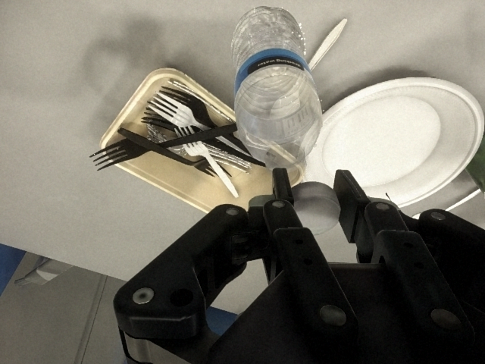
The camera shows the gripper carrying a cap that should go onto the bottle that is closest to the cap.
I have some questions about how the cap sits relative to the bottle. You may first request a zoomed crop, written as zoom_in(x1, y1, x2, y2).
zoom_in(220, 120, 360, 260)
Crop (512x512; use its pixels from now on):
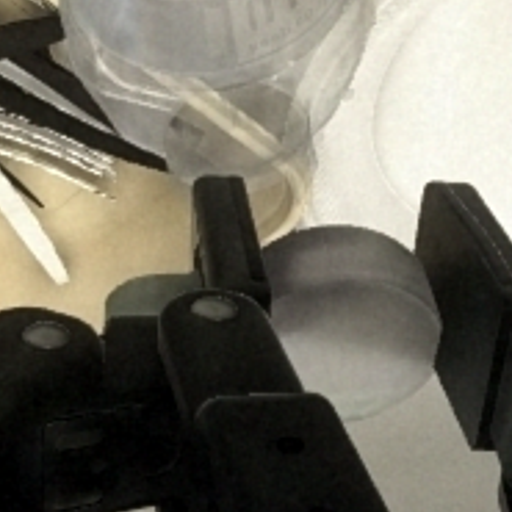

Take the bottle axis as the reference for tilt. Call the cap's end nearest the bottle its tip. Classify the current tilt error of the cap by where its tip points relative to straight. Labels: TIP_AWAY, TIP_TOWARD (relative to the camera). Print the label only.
TIP_AWAY

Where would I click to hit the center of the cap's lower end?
(324, 298)

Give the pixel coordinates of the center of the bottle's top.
(242, 177)

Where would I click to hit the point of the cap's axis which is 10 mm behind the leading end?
(335, 347)

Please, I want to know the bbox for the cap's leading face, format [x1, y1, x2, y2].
[223, 221, 427, 367]

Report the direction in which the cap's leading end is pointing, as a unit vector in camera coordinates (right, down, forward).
[0.01, -0.64, 0.77]

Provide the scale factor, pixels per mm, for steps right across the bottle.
6.2

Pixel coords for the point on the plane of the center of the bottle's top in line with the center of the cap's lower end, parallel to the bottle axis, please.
(298, 174)

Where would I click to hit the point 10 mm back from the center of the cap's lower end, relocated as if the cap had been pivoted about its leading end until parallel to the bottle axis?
(335, 352)

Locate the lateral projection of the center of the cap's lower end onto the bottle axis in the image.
(262, 301)
